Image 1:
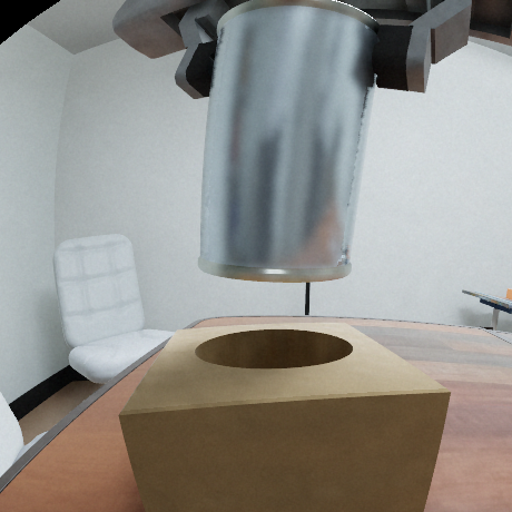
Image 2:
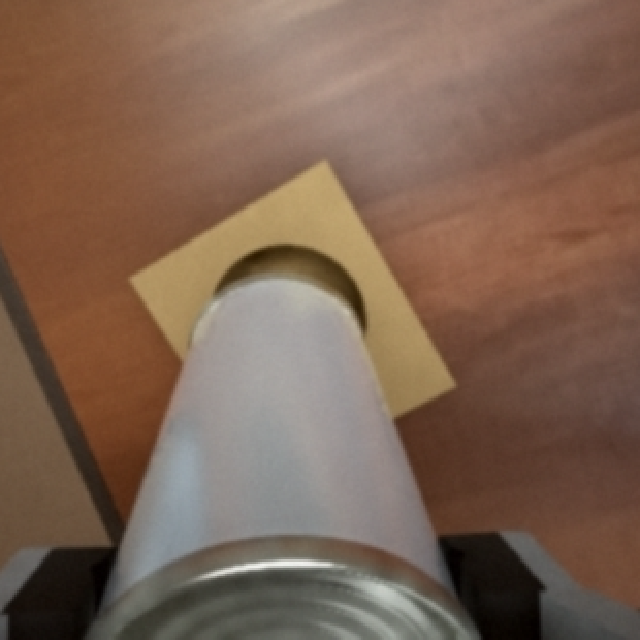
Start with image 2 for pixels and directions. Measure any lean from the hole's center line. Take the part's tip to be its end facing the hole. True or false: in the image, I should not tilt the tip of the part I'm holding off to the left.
True
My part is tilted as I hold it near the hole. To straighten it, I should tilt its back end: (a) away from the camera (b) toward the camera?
b
